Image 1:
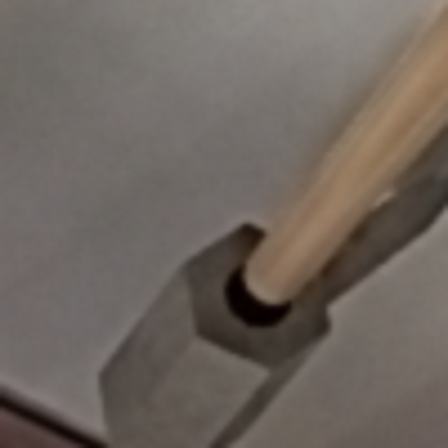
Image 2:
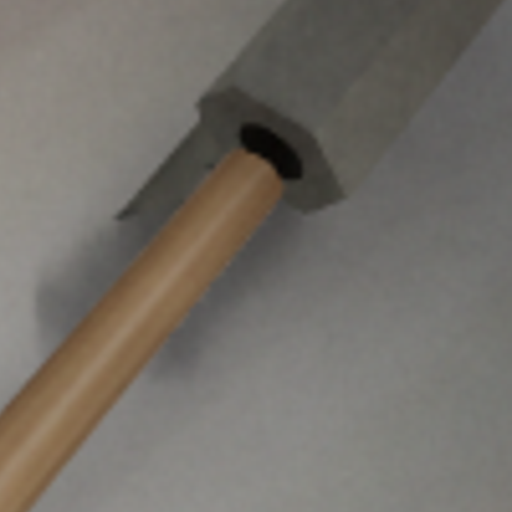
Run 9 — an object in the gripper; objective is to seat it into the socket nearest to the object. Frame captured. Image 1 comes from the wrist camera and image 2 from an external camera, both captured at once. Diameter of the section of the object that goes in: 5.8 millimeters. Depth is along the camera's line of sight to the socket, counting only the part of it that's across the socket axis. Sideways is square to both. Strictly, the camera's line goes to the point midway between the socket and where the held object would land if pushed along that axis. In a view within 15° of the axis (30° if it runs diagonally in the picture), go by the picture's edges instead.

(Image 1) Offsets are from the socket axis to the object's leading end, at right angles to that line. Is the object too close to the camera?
No.
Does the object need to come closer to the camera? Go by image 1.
Yes.
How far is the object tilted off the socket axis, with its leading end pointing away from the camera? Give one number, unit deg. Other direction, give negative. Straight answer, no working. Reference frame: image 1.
4
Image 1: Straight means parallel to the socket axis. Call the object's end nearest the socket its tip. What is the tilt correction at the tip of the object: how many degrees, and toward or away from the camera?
4° toward the camera
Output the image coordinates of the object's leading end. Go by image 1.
(272, 277)
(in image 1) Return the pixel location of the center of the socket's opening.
(258, 295)
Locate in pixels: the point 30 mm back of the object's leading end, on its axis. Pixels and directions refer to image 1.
(380, 144)
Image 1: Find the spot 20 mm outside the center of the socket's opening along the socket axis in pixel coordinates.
(336, 198)
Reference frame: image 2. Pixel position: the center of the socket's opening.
(270, 152)
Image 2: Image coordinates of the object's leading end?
(257, 171)
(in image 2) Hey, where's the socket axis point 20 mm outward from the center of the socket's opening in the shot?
(120, 334)
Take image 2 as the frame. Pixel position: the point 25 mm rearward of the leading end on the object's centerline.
(69, 396)
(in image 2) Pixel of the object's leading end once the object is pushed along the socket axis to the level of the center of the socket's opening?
(267, 160)
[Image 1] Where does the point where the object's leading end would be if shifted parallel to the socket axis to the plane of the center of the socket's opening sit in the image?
(267, 283)
